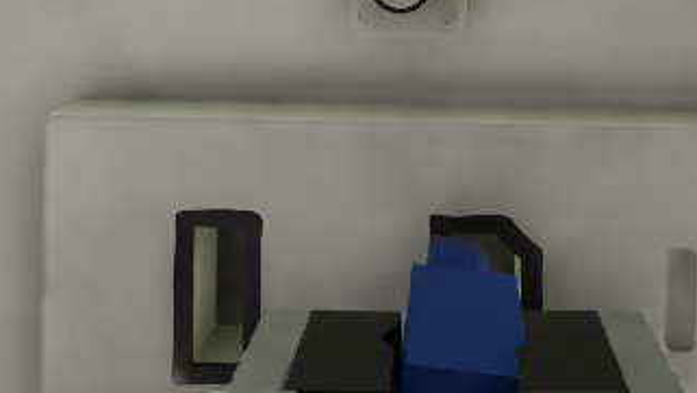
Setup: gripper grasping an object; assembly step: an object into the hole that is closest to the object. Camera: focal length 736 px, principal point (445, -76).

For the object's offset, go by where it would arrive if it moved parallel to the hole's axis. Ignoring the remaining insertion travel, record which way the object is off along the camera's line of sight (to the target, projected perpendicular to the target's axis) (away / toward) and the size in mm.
Toward, 3.9 mm
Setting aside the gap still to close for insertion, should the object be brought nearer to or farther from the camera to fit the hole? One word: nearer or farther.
farther
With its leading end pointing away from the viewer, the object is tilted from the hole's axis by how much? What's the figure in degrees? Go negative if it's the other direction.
-8
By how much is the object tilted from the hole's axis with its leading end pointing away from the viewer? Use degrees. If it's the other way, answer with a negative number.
-8
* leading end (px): (452, 297)
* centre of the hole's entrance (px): (484, 300)
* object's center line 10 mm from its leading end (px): (453, 352)
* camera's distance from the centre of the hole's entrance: 11.4 cm
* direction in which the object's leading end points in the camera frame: [0.00, -0.13, 0.99]
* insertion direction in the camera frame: [0.02, 0.01, 1.00]
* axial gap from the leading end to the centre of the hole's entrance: 6.9 mm
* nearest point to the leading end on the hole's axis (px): (486, 327)
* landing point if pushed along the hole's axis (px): (453, 272)
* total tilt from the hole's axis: 8°
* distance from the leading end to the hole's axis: 5.8 mm
